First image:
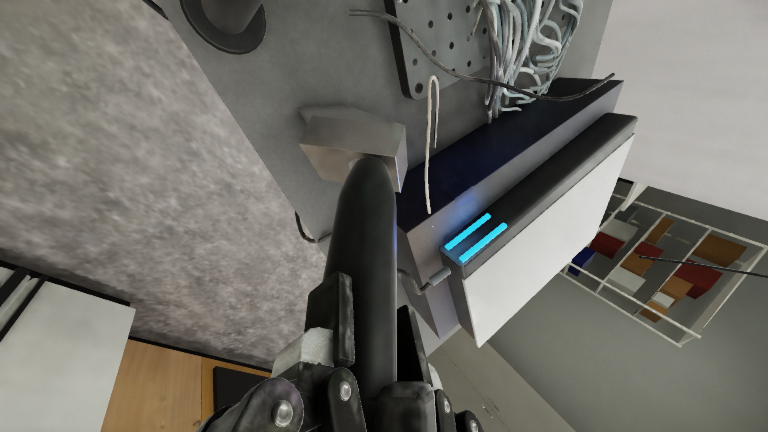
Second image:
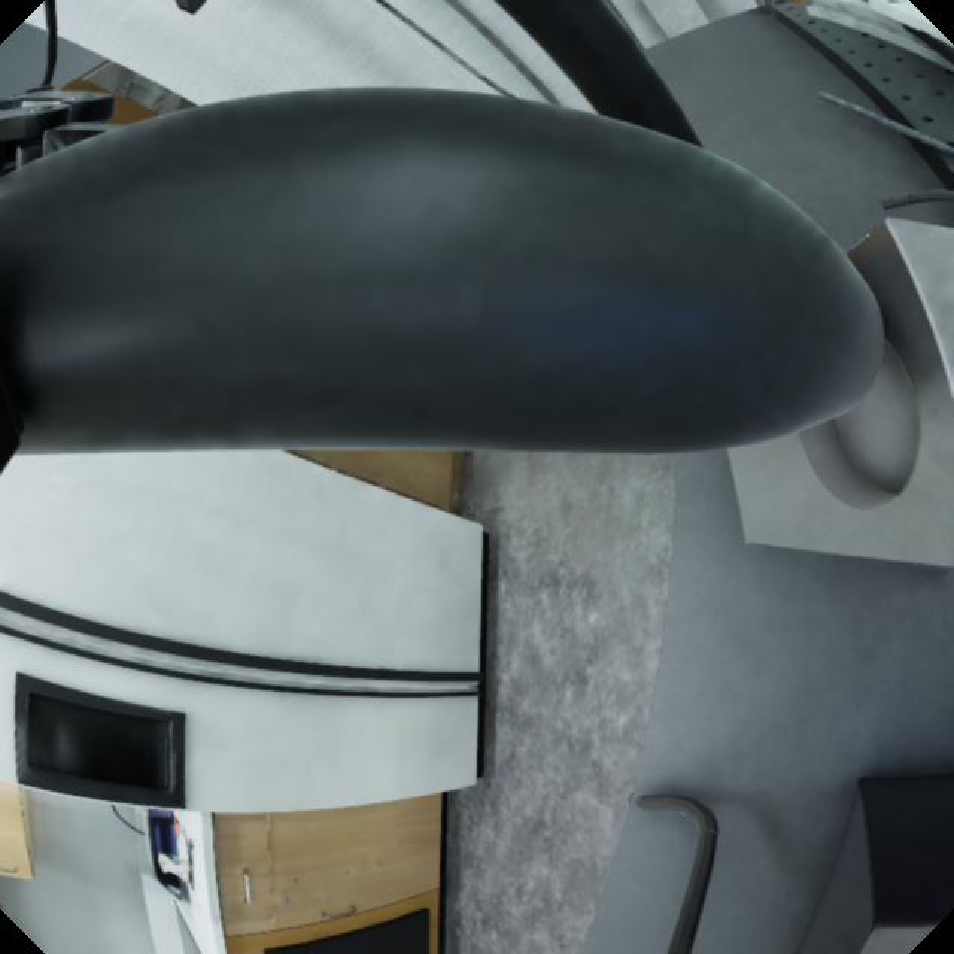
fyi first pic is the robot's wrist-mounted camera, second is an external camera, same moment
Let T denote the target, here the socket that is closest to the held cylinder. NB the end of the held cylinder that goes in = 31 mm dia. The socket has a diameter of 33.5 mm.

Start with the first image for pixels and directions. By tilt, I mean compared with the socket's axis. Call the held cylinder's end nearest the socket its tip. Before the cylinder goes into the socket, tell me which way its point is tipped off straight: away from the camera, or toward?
Away
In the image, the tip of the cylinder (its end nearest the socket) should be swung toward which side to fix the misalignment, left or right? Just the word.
right
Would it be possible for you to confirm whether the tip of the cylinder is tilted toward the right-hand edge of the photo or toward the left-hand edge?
It is tilted toward the left-hand edge.
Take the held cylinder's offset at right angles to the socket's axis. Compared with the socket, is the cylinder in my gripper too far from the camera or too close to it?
It's too close to the camera.
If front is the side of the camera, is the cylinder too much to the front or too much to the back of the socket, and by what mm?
Too much to the front, 13 mm.
